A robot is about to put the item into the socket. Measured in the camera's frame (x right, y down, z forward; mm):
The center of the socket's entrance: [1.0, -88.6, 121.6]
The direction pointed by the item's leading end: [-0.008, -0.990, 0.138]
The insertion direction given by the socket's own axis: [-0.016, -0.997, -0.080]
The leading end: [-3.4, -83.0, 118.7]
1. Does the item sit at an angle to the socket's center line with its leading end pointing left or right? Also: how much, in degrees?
0°
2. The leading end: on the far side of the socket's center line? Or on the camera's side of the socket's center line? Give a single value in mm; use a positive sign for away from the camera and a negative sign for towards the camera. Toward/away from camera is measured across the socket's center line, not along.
-3.4
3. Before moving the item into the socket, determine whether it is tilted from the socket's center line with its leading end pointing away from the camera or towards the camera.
Away
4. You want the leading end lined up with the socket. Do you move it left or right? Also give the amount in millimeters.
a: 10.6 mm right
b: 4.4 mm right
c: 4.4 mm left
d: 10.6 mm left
b
